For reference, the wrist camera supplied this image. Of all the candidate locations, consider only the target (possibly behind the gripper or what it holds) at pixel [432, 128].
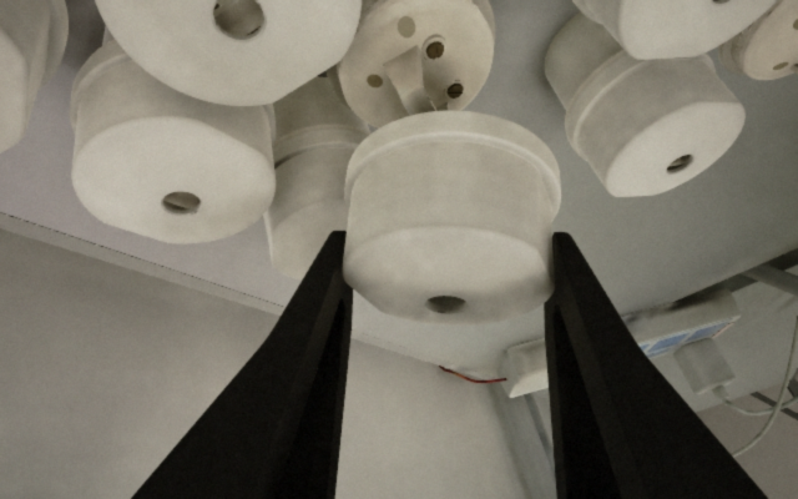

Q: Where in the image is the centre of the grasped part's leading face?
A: [450, 187]

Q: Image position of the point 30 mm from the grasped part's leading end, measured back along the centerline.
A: [446, 299]

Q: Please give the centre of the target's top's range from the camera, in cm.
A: 12.8 cm

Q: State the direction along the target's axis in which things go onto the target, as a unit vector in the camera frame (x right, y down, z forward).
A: [-0.24, -0.82, 0.52]

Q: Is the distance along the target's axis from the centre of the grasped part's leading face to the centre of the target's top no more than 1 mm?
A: No

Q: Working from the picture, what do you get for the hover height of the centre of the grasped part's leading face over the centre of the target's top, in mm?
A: 16.4 mm

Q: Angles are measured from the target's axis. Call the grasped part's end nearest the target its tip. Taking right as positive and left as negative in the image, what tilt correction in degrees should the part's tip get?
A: -18°

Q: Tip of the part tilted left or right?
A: Right

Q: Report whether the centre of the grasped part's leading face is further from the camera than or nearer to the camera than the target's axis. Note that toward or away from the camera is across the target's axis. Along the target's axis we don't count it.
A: Further

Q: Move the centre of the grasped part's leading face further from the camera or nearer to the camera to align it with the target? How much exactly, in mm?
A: Nearer, 4.0 mm
